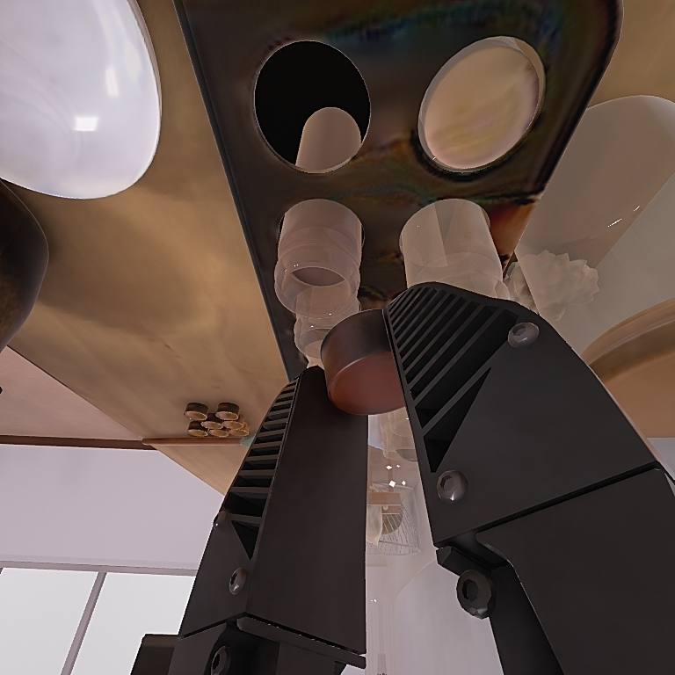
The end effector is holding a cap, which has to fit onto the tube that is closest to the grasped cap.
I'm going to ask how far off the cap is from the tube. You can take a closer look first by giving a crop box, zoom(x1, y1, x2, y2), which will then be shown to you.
zoom(220, 190, 490, 460)
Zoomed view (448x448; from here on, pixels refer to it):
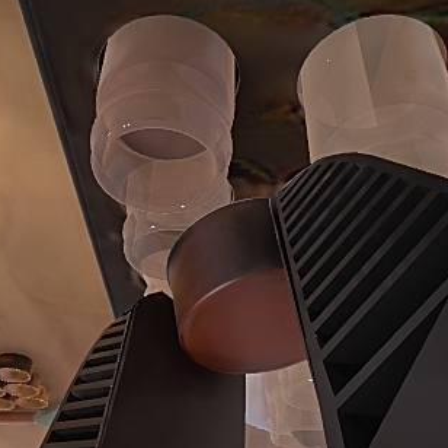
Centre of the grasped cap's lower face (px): (250, 260)
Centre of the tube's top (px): (159, 173)
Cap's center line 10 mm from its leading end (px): (263, 304)
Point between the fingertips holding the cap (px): (254, 275)
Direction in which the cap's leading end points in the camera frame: [-0.15, -0.72, 0.68]
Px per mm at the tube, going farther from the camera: 3.6
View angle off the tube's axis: 47.5°
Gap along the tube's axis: 0.0154 m
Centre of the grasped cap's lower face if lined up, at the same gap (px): (152, 238)
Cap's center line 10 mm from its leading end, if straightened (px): (251, 308)
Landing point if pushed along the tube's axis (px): (248, 195)
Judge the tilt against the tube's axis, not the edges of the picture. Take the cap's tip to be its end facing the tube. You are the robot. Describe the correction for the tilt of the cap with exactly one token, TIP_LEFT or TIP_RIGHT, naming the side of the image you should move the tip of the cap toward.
TIP_RIGHT
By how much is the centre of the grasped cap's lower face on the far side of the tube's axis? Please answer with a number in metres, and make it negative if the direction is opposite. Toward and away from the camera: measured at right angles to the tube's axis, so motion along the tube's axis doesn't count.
0.0055
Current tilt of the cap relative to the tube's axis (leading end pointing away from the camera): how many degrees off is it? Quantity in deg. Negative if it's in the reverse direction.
7.7
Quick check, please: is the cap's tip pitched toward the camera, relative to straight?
No
